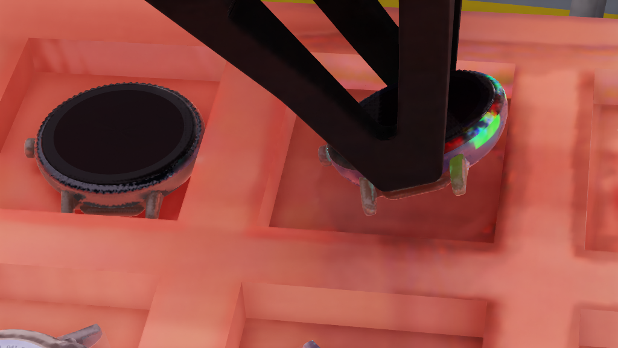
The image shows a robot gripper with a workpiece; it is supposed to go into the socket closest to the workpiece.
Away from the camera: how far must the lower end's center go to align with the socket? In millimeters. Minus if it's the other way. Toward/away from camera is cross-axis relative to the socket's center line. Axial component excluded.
18.7
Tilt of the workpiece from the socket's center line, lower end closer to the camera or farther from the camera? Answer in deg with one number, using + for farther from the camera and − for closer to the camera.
-12
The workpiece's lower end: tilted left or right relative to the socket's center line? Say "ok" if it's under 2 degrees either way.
right
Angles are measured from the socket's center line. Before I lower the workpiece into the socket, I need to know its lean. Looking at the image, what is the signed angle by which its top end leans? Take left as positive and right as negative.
17°
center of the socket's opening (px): x=391, y=141
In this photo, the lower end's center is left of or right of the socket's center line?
right
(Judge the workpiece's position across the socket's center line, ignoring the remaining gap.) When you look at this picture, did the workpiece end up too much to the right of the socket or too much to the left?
right
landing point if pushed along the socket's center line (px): x=427, y=191
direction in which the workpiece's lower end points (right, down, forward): [0.33, 0.83, 0.44]
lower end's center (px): x=427, y=153
